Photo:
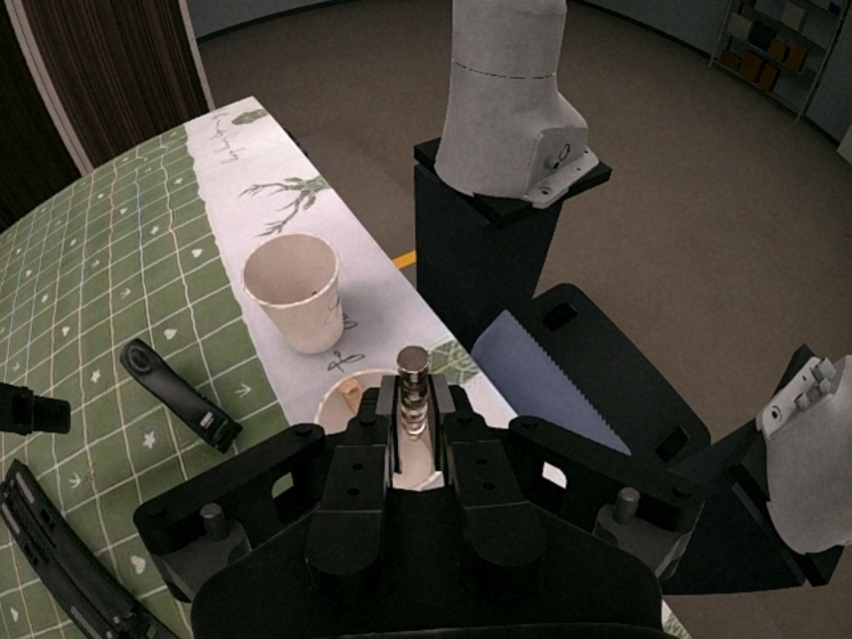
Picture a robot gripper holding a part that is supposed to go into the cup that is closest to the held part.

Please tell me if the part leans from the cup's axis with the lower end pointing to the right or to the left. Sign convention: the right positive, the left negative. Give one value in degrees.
-1

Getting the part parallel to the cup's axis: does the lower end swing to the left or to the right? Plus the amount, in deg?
Right, 1°

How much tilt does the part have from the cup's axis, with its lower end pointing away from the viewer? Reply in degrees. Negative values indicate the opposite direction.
-1

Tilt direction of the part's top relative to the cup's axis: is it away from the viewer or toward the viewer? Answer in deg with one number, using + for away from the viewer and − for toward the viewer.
1

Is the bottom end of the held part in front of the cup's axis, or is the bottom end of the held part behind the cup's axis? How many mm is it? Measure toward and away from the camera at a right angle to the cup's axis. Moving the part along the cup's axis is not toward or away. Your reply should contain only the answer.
In front, 8.0 mm

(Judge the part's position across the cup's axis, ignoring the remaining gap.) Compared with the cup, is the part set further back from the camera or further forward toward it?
Further forward

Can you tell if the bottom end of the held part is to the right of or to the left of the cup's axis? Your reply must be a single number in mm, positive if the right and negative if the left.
16.6

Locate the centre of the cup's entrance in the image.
[381, 429]

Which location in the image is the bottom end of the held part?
[414, 434]

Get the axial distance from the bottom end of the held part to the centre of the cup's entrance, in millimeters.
5.5 mm

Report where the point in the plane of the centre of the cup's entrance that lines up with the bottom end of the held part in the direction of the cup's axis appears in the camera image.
[414, 437]

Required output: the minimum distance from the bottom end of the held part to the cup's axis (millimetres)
18.5 mm
